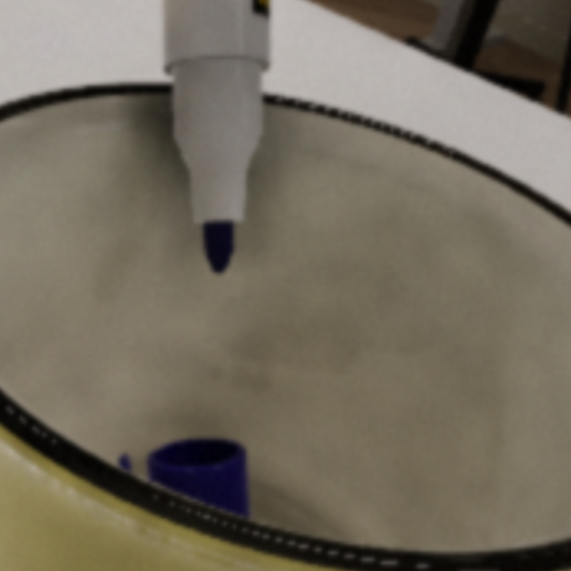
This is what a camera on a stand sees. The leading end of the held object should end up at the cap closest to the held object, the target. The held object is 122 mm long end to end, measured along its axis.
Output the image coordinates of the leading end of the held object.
(219, 274)

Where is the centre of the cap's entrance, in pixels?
(196, 452)

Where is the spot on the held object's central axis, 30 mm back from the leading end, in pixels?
(216, 57)

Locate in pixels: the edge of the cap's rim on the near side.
(196, 466)

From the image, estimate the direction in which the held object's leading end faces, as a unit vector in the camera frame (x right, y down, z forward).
[0.02, 0.98, 0.18]

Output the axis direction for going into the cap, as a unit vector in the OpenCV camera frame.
[0.09, 0.95, 0.31]

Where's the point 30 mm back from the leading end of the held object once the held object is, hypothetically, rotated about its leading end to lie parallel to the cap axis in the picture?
(202, 53)

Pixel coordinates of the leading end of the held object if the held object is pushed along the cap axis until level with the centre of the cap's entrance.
(232, 448)

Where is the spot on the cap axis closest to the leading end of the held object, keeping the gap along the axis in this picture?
(180, 278)

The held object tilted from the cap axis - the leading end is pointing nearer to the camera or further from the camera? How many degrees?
nearer, 8 degrees

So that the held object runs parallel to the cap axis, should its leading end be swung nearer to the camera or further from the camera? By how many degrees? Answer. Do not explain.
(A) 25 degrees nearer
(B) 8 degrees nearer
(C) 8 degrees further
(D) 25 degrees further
C

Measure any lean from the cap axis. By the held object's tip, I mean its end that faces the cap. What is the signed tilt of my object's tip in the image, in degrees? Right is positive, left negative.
-4°

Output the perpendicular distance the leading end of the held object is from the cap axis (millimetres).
5.7 mm
